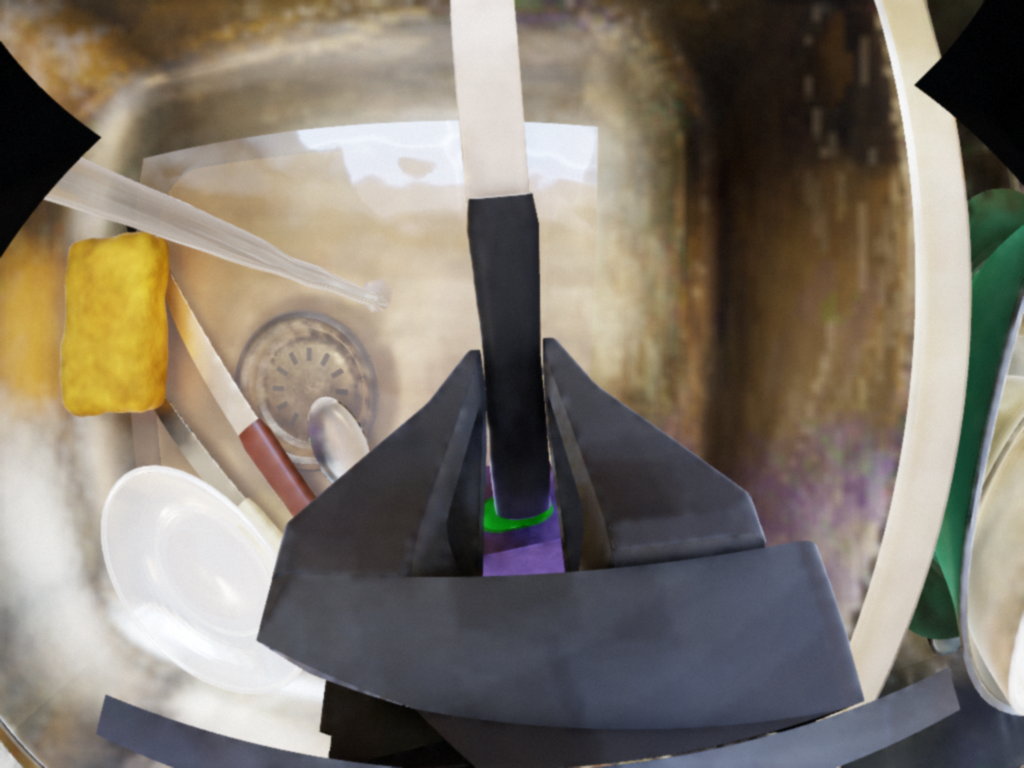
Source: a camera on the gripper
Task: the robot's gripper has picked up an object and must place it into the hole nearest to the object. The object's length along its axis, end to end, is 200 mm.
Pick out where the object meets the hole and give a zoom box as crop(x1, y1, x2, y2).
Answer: crop(410, 330, 710, 630)
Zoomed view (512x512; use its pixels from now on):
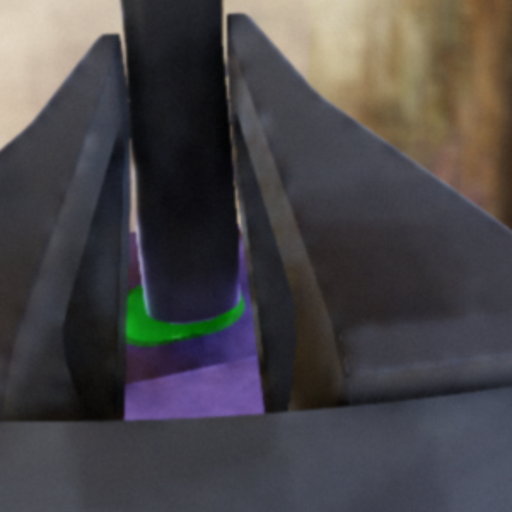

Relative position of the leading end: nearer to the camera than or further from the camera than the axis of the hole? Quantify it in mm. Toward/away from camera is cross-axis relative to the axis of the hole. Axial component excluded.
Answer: 3.7 mm nearer

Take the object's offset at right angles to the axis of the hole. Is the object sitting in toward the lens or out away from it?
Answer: in

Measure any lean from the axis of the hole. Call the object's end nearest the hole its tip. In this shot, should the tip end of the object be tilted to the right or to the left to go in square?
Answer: It should be tilted to the right.

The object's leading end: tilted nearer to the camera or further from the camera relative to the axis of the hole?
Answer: Further

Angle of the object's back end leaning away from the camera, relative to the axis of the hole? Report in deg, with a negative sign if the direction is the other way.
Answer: -2
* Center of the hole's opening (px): (177, 307)
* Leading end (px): (192, 311)
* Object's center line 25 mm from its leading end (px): (185, 205)
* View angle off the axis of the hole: 47°
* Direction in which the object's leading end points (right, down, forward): [0.06, 0.86, 0.51]
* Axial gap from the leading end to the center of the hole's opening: 1.8 mm
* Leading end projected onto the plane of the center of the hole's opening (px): (194, 318)
